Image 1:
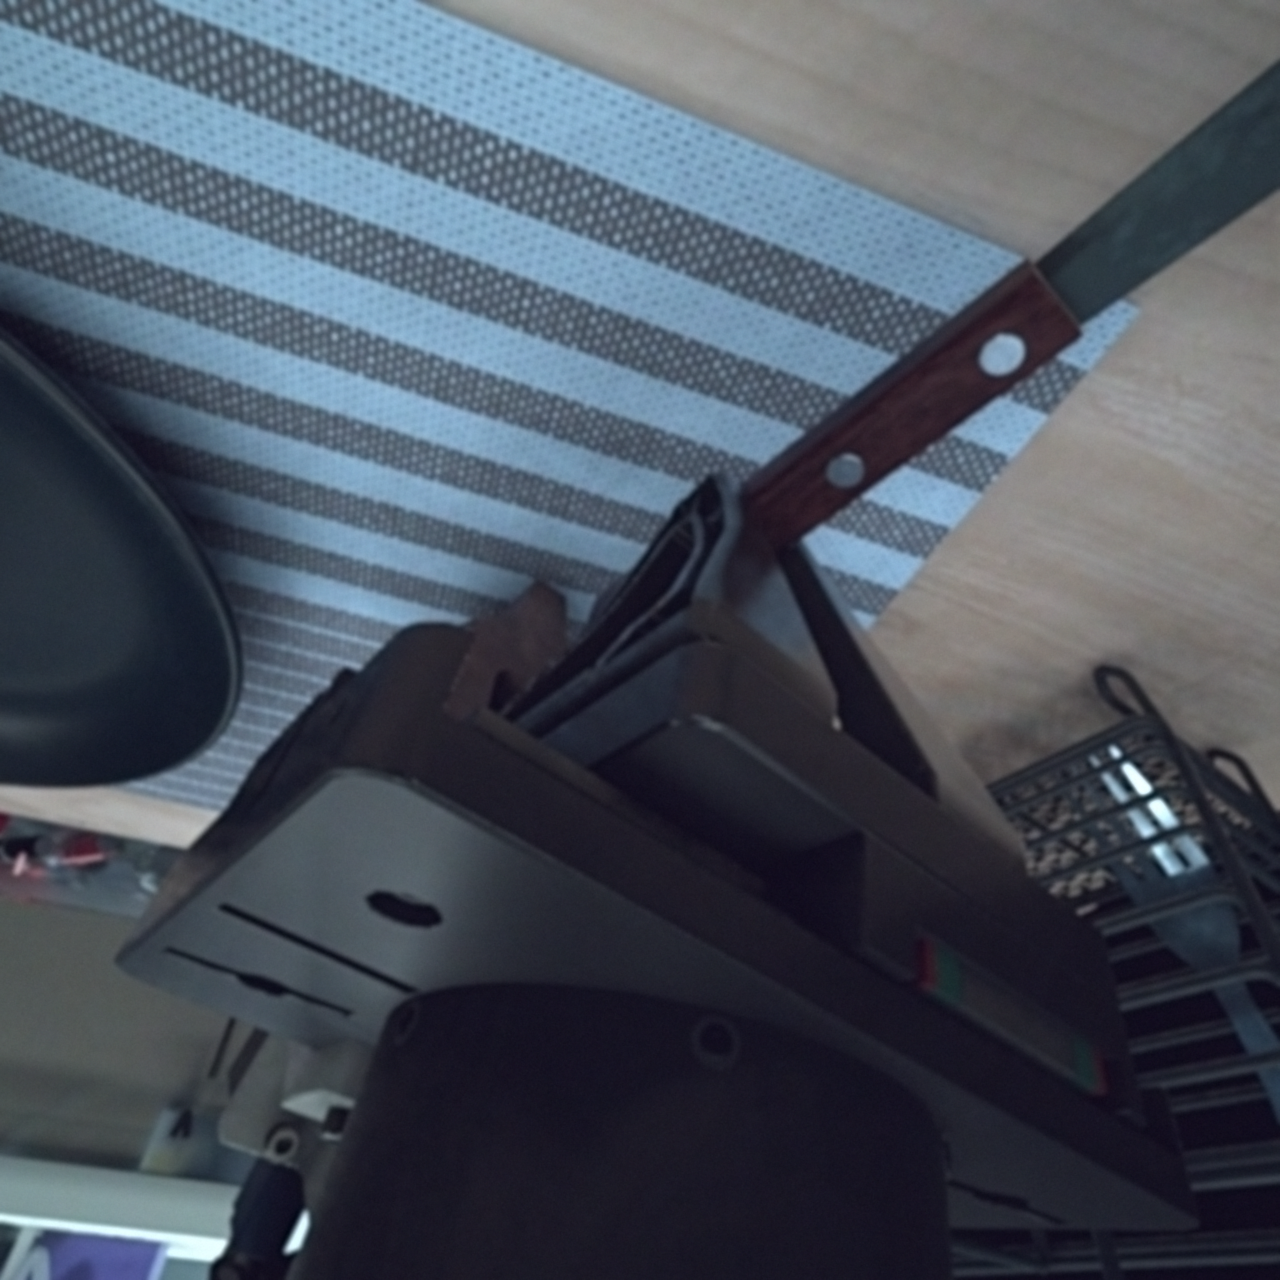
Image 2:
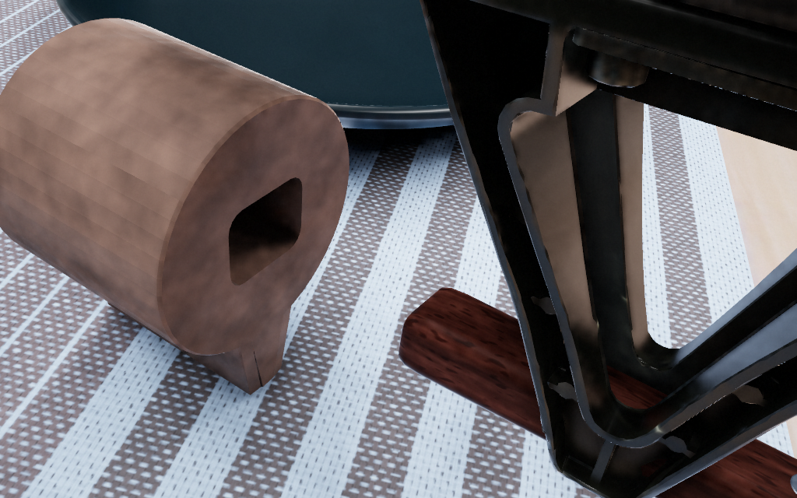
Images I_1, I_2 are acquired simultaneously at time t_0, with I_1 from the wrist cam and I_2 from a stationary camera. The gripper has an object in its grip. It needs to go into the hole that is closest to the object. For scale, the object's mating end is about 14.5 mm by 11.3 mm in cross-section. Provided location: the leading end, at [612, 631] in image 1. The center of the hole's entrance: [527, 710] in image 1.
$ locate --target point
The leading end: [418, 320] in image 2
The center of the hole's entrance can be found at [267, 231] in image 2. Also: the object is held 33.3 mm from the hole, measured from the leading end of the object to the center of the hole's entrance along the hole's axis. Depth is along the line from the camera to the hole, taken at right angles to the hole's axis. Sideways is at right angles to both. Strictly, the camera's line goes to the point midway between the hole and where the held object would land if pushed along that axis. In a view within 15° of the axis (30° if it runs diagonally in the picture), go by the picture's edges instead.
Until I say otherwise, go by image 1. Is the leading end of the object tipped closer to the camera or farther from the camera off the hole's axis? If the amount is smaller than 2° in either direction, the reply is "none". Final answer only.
none

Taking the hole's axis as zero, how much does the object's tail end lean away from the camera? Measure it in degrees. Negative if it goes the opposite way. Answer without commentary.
-1

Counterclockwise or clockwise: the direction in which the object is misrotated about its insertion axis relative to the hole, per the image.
clockwise

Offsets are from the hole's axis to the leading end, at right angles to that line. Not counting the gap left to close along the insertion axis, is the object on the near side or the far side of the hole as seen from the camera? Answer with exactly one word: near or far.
far

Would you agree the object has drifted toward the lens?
No

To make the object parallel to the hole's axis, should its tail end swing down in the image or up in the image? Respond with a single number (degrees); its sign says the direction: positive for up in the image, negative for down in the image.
1

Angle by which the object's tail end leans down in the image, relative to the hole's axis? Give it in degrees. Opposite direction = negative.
1
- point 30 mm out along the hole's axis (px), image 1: [604, 650]
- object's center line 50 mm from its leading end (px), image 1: [788, 497]
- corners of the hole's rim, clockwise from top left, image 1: [498, 664], [566, 700], [556, 757], [484, 721]
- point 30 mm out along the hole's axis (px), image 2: [402, 302]
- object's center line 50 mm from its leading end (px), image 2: [706, 469]
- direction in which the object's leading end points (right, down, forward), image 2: [-0.83, -0.40, 0.40]
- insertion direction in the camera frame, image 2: [-0.83, -0.41, 0.37]
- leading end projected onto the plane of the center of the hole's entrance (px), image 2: [270, 241]
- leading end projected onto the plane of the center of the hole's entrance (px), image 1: [526, 699]

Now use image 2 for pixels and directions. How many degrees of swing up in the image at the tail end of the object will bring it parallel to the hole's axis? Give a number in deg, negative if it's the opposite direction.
-1
